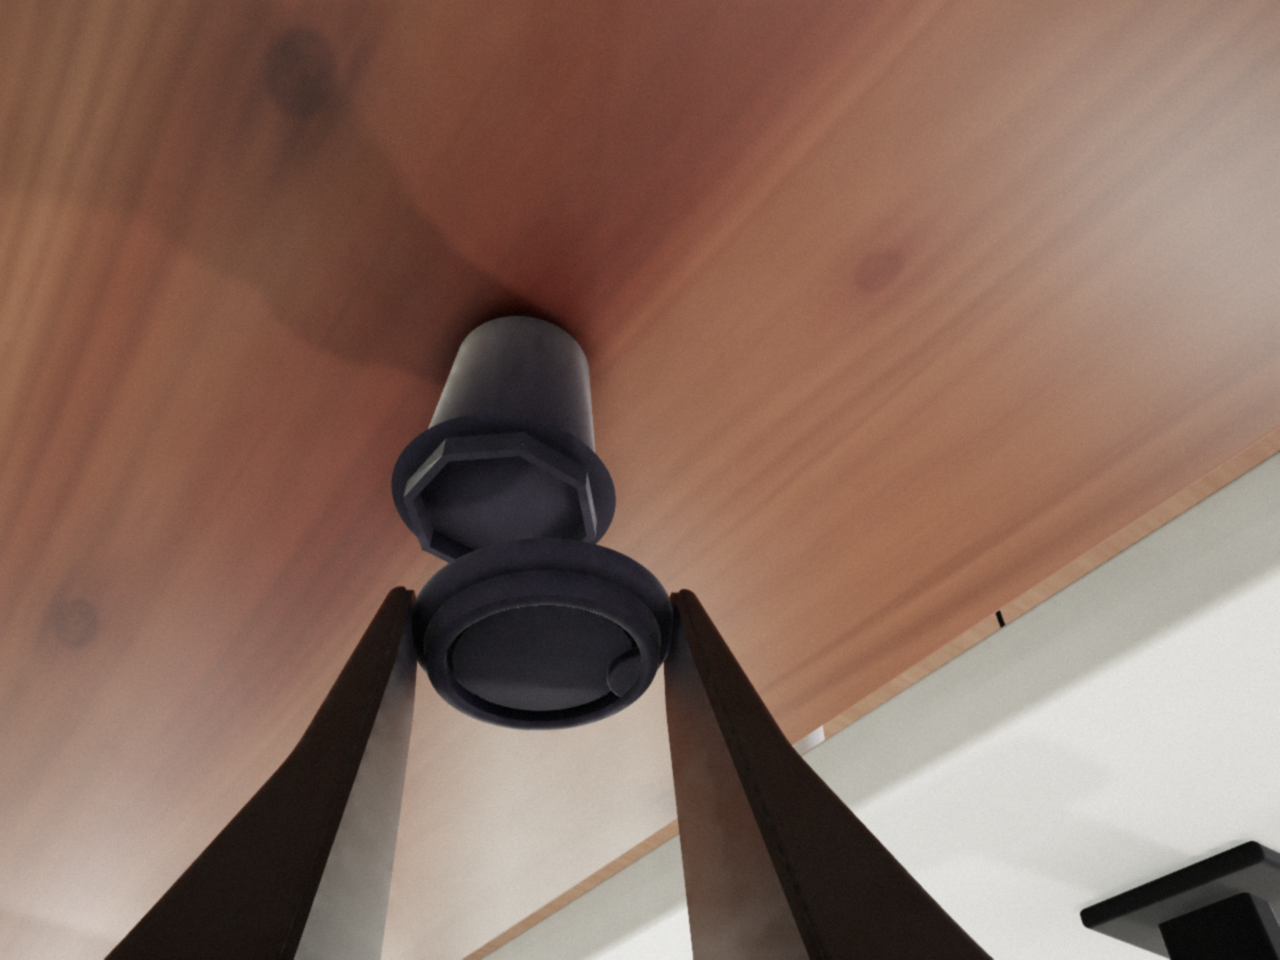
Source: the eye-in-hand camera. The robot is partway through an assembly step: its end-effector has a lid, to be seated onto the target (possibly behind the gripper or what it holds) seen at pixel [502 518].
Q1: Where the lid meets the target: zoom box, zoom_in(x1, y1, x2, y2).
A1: zoom_in(230, 320, 720, 810)
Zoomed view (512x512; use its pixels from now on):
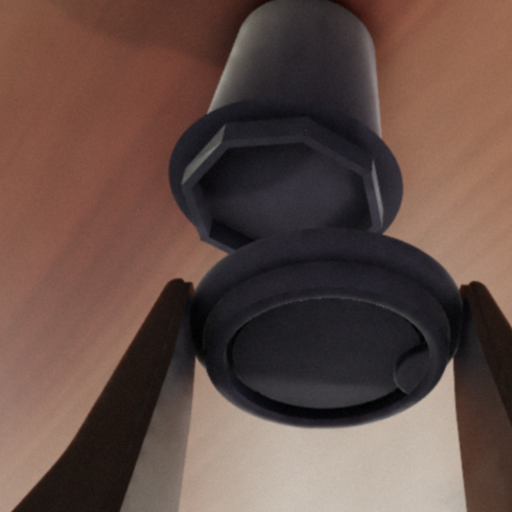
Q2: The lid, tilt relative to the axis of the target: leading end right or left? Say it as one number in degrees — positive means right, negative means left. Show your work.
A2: Leading end at (327, 319)
10 mm back along its center line: (327, 382)
If it were straight, that would be at (321, 382)
The difference has a component of 5.9 px right
At about 8.0 px/mm, that's 5.9 / 8.0 = 0.7 mm
Its back end leans asin(0.7 / 10) = 4° that way, so its leading end points left
Answer: -4
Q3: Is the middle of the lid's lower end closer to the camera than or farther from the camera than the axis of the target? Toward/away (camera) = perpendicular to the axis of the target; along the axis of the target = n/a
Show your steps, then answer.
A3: Leading end at (327, 319), target at (284, 207)
Gap along the axis ≈ 22.7 mm
Pushed straight on, it lands at (338, 197)
Its miss has a component of 16.3 px closer to the camera
Scale that way ≈ 4.66 px/mm
Offset = 16.3 / 4.66 = 3.5 mm
Answer: Closer
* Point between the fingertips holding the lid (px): (322, 293)
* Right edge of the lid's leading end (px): (461, 324)
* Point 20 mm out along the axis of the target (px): (269, 313)
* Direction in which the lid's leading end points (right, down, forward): [-0.07, -0.69, 0.72]
